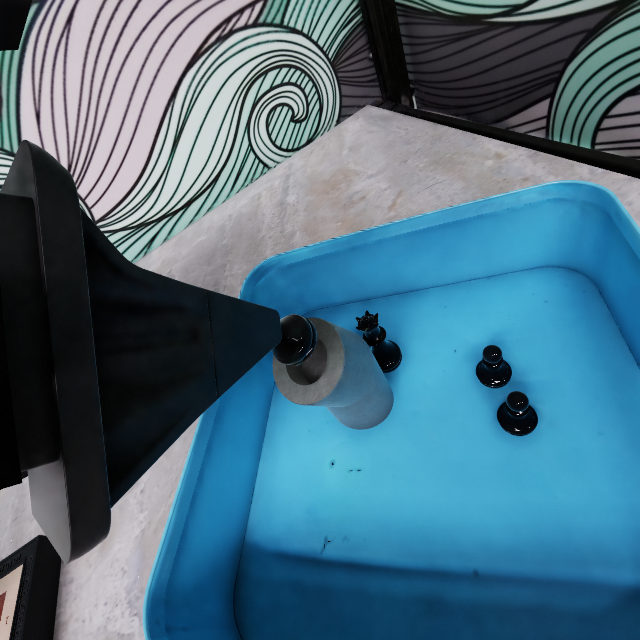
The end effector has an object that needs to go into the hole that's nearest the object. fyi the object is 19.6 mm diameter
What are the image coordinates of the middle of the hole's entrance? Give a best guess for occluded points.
[305, 359]
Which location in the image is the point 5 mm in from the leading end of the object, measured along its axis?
[289, 338]
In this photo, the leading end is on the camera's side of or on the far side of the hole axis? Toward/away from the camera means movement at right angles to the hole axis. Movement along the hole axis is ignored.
Camera's side
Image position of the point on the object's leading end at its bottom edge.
[292, 365]
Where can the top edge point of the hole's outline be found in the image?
[312, 335]
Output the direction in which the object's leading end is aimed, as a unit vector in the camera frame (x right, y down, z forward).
[0.65, 0.25, 0.72]
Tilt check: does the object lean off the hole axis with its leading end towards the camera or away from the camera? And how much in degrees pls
Towards, 8°
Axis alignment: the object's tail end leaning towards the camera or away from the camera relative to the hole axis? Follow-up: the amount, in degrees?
Away, 8°
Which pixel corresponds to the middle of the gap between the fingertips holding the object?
[264, 330]
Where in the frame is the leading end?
[298, 341]
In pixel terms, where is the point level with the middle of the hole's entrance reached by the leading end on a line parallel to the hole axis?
[313, 346]
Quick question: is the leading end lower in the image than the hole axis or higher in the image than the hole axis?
Higher
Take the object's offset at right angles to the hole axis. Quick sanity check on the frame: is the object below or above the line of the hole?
Above
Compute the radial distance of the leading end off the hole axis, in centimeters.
0.68 cm
